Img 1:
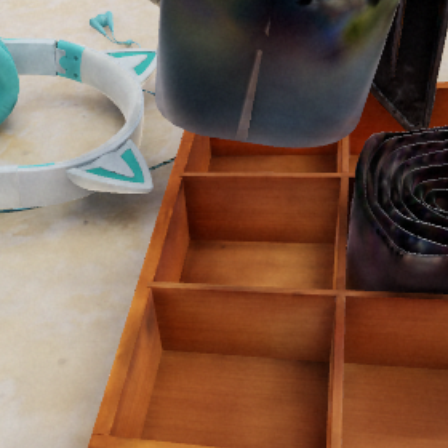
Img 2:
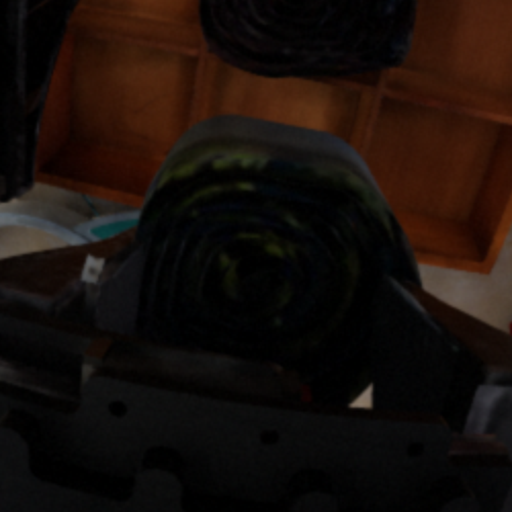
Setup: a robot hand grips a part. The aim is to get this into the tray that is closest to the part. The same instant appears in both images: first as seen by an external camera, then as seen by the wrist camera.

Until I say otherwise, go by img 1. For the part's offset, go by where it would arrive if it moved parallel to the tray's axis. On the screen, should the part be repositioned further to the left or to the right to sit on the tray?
It should be repositioned further to the left.

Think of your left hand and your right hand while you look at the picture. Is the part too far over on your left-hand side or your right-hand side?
It's too far over on the right-hand side.

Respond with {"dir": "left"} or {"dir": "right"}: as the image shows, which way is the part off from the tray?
{"dir": "right"}

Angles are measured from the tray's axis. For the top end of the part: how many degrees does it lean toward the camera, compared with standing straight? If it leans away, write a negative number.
+4°

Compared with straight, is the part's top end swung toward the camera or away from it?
The top end is swung toward the camera.

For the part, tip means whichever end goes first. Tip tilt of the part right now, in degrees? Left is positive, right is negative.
+11°

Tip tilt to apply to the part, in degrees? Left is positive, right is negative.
-11°
